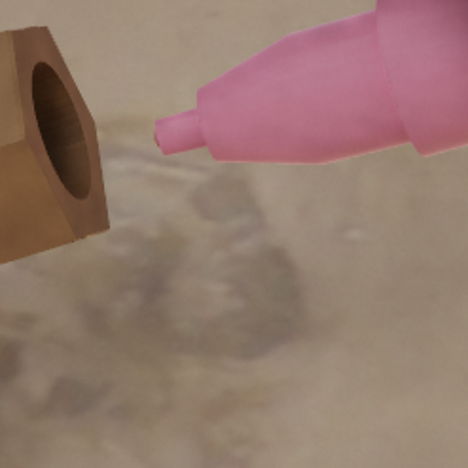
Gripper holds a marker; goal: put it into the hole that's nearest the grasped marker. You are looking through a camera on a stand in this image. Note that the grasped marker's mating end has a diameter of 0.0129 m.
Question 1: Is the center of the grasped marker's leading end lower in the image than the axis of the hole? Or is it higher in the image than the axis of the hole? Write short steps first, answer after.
Leading end at (153, 140), hole at (61, 130)
Gap along the axis ≈ 10.8 mm
Pushed straight in, it lands at (69, 166)
Its miss has a component of 36.7 px down in the image
Scale that way ≈ 8.45 px/mm
Offset = 36.7 / 8.45 = 4.3 mm
Answer: lower

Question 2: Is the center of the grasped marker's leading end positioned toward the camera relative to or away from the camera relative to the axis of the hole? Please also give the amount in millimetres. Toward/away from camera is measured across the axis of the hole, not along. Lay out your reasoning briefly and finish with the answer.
Leading end at (153, 140), hole at (61, 130)
Gap along the axis ≈ 10.8 mm
Pushed straight in, it lands at (69, 166)
Its miss has a component of 3.2 px toward the camera
Scale that way ≈ 2.41 px/mm
Offset = 3.2 / 2.41 = 1.3 mm
Answer: toward, 1.3 mm

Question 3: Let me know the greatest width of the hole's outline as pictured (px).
145 px

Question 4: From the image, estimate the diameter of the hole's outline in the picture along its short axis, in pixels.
41 px

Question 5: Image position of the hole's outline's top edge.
(39, 61)

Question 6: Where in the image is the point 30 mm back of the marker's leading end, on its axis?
(395, 75)

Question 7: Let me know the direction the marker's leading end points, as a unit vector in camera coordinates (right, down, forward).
[-0.94, 0.25, 0.24]

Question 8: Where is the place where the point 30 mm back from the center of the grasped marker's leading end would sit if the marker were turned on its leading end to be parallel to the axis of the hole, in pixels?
(391, 64)
